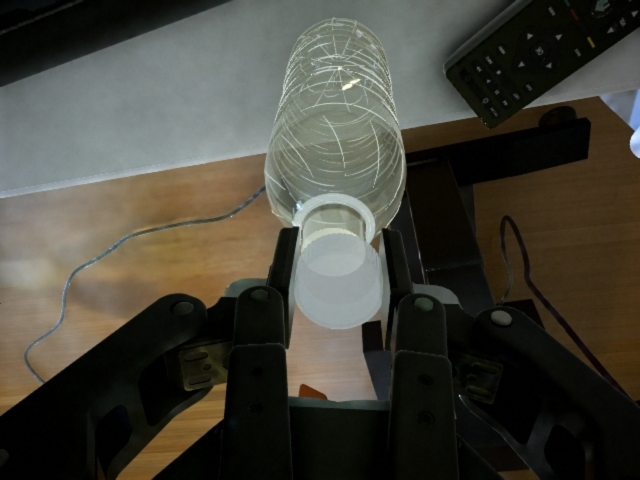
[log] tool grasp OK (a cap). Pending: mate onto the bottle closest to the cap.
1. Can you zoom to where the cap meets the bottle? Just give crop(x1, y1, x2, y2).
crop(270, 170, 430, 330)
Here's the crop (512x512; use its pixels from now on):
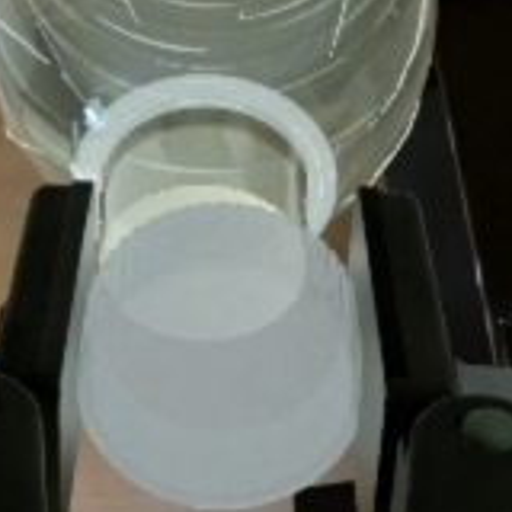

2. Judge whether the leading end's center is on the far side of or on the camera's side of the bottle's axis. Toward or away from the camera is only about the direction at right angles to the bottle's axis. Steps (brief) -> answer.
Leading end at (221, 326), bottle at (202, 266)
Gap along the axis ≈ 14.4 mm
Pushed straight on, it lands at (222, 238)
Its miss has a component of 28.6 px towards the camera
Scale that way ≈ 6.67 px/mm
Offset = 28.6 / 6.67 = 4.3 mm
So: Camera's side

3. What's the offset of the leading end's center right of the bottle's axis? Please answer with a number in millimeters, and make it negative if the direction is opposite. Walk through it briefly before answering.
Leading end at (221, 326), bottle at (202, 266)
Gap along the axis ≈ 14.4 mm
Pushed straight on, it lands at (222, 238)
Its miss has a component of 19.4 px right
Scale that way ≈ 8.85 px/mm
Offset = 19.4 / 8.85 = 2.2 mm
So: 2.2

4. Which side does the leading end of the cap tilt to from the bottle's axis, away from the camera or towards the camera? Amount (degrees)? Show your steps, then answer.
If it were straight, the cap would be seen about 44° from end-on
It's seen about 28° from end-on
Its tail end leans 44 - 28 = 16° towards the camera, so its leading end points away from the camera
So: 16° away
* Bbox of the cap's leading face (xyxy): [83, 200, 360, 444]
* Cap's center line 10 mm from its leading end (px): (221, 375)
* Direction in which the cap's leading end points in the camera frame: [0.04, -0.42, 0.91]
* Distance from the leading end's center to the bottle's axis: 4.8 mm
